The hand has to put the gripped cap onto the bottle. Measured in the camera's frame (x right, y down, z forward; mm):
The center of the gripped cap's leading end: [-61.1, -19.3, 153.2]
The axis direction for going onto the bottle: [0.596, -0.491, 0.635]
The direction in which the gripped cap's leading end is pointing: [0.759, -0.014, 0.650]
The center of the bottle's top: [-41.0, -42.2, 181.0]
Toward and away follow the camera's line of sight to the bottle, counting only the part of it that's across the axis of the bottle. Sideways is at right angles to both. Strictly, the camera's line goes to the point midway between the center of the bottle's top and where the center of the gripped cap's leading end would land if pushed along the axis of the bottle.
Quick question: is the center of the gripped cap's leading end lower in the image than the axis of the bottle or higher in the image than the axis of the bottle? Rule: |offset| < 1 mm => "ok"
Lower

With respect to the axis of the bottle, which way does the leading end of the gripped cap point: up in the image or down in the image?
Down

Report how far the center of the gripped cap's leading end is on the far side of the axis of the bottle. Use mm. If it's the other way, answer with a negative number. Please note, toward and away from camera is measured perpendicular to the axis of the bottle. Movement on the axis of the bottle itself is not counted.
-4.0

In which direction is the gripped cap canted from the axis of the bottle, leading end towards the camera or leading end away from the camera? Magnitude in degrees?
Towards, 3.9 deg
